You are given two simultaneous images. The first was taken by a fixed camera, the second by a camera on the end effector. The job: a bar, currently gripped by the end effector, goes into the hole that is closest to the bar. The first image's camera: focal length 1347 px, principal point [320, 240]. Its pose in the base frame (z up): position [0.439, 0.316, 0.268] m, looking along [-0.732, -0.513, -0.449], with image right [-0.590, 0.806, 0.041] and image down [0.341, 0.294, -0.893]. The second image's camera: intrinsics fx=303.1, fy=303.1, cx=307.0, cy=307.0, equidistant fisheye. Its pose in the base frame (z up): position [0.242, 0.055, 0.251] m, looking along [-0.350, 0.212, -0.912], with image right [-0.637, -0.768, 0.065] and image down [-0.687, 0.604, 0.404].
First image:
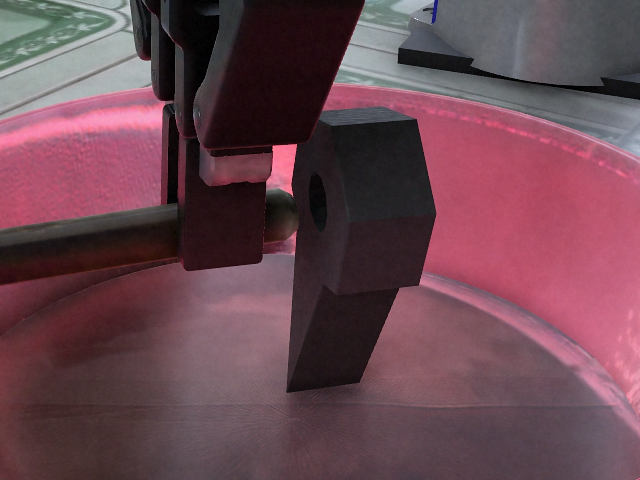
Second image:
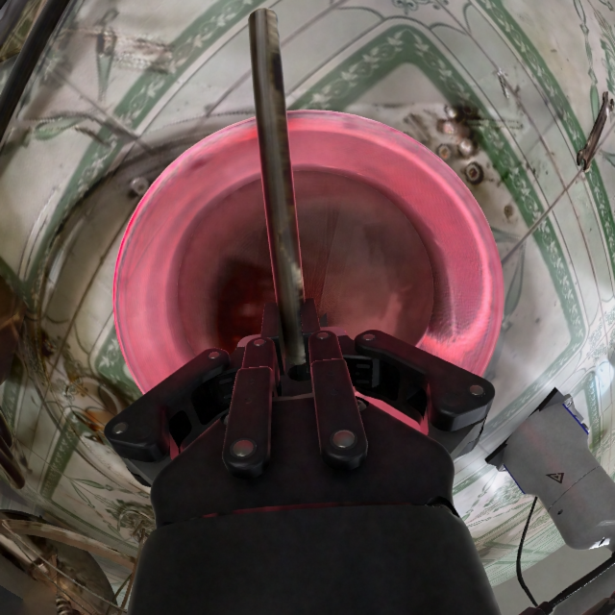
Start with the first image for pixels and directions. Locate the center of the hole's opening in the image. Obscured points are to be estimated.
[317, 202]
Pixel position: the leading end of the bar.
[298, 211]
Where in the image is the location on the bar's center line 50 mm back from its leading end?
[121, 239]
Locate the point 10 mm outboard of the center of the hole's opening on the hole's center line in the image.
[283, 205]
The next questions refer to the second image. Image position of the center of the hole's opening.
[302, 372]
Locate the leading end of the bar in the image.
[298, 362]
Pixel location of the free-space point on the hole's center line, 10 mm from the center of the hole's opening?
[300, 358]
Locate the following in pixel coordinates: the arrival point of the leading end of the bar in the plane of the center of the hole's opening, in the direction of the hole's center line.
[298, 371]
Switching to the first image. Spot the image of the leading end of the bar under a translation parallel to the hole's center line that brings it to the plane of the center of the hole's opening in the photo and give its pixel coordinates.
[319, 209]
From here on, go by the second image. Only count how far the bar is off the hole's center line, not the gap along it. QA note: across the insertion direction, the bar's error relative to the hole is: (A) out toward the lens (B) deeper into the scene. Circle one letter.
B
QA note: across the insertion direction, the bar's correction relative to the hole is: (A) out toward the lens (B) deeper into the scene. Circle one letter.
A
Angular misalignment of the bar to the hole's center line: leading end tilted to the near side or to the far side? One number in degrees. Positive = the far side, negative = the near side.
-2.5
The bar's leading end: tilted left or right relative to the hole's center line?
right
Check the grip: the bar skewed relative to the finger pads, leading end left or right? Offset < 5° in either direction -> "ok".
ok
